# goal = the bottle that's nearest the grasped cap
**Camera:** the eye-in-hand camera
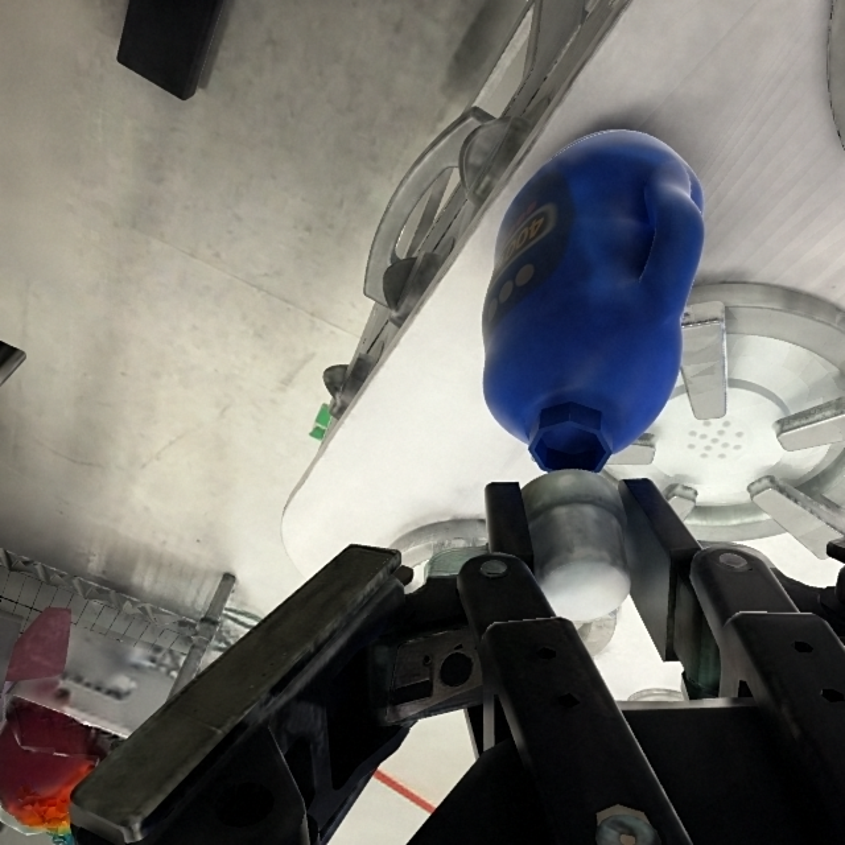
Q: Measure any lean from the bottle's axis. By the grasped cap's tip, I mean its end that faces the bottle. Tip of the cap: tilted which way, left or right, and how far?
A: 12° to the left

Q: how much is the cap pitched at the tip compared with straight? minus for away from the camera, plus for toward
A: -8°

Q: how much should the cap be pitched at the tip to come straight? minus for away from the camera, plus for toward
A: +8°

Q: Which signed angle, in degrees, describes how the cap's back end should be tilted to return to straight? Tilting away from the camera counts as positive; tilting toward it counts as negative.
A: +8°
